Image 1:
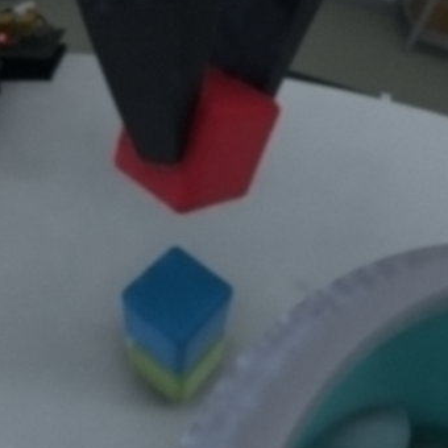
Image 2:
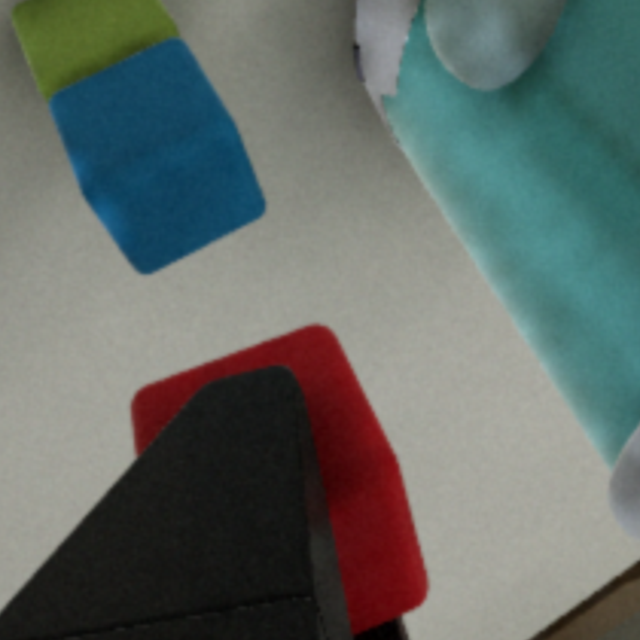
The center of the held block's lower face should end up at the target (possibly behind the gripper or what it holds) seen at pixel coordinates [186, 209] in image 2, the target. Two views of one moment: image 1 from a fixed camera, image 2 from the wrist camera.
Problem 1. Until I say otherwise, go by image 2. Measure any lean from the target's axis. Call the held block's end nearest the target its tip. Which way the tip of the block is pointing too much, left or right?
It points too much to the right.

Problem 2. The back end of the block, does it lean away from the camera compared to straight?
No

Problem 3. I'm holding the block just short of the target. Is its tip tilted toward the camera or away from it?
Away from the camera.

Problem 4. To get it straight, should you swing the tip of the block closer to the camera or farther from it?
closer

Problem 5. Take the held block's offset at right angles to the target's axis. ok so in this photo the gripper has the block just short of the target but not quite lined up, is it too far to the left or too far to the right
too far to the left

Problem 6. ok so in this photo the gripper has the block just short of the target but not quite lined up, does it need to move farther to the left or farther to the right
farther to the right

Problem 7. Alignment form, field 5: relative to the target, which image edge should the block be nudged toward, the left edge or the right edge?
Right edge

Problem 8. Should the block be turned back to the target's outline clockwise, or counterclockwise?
counterclockwise

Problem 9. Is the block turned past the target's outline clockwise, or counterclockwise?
clockwise

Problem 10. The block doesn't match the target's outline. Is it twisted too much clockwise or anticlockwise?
clockwise

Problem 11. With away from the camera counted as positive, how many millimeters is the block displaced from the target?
-2.0 mm

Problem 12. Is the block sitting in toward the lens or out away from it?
in
